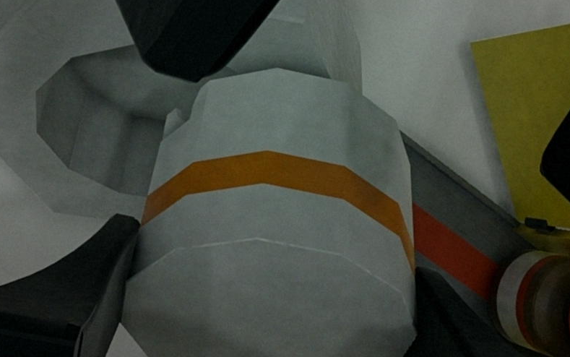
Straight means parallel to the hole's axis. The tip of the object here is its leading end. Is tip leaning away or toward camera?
away

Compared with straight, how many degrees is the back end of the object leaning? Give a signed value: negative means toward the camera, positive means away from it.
-5°

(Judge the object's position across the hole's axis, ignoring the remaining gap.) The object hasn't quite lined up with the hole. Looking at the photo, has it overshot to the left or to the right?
It has overshot to the right.

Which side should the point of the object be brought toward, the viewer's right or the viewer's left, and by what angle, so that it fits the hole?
The viewer's left, 3°

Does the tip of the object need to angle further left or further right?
Further left
